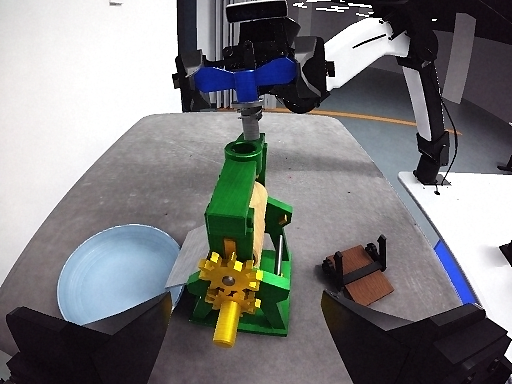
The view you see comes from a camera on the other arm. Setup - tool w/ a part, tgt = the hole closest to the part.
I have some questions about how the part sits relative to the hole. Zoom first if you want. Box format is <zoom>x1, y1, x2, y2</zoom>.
<zoom>200, 70, 300, 170</zoom>
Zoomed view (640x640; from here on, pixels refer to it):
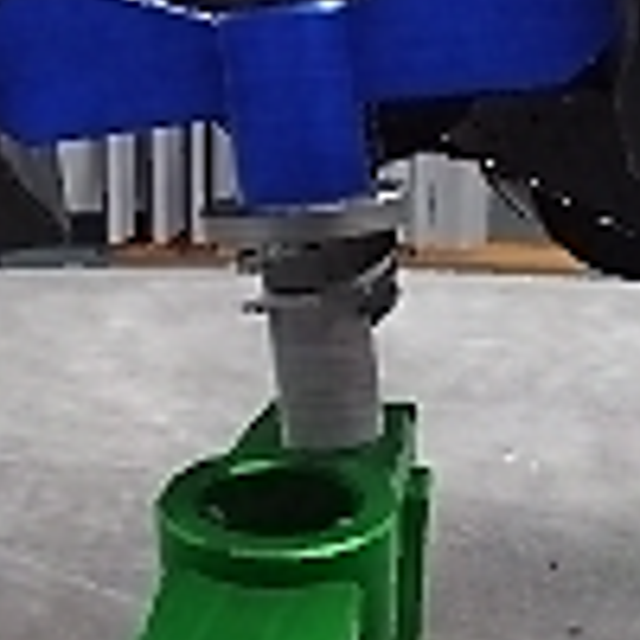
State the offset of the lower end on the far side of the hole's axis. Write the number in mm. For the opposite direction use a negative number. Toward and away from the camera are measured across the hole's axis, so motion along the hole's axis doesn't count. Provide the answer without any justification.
-3.1
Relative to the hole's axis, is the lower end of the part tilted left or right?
Right
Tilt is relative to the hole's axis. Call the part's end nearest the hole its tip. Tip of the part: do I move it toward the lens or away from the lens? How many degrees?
Away from the lens, 8°
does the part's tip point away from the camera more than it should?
no
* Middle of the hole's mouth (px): (278, 497)
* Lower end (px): (335, 447)
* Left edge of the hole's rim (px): (195, 496)
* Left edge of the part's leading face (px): (284, 453)
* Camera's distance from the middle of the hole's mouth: 19.4 cm
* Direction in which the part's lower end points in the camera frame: [0.11, 0.87, 0.48]
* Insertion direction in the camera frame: [-0.03, 0.81, 0.59]
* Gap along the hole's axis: 8.2 mm
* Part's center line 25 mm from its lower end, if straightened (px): (340, 246)
